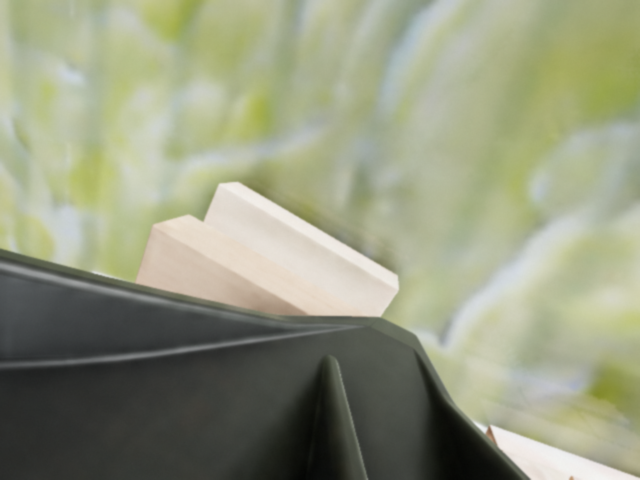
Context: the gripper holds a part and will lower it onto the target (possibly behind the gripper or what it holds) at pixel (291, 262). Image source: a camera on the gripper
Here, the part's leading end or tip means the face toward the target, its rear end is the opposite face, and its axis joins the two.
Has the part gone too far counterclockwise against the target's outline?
Yes
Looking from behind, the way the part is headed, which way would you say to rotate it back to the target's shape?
Clockwise.
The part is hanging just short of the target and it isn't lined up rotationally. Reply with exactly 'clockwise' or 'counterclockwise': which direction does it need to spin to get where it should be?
clockwise
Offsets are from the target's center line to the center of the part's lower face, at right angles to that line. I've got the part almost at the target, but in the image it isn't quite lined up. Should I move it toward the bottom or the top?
top
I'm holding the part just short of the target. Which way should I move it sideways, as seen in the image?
Left.
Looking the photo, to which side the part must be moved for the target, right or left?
Left
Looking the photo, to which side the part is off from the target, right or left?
Right
